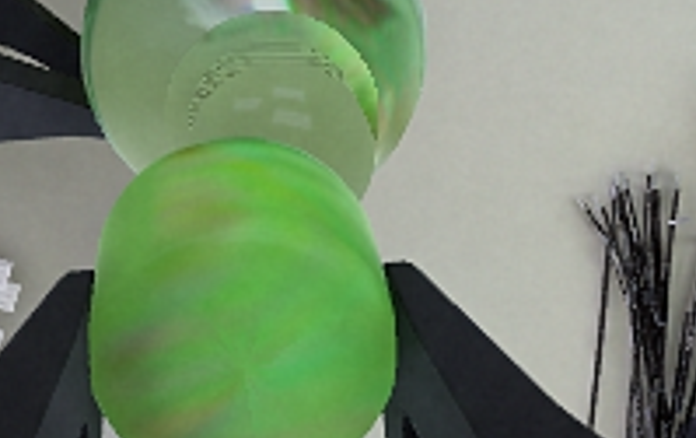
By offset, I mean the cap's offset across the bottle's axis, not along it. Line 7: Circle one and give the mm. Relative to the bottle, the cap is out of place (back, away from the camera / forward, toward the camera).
Back, away from the camera, 2.5 mm
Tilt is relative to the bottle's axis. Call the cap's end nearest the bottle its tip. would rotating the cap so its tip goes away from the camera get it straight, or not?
yes
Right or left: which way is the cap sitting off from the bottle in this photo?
left
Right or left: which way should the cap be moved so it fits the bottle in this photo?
right
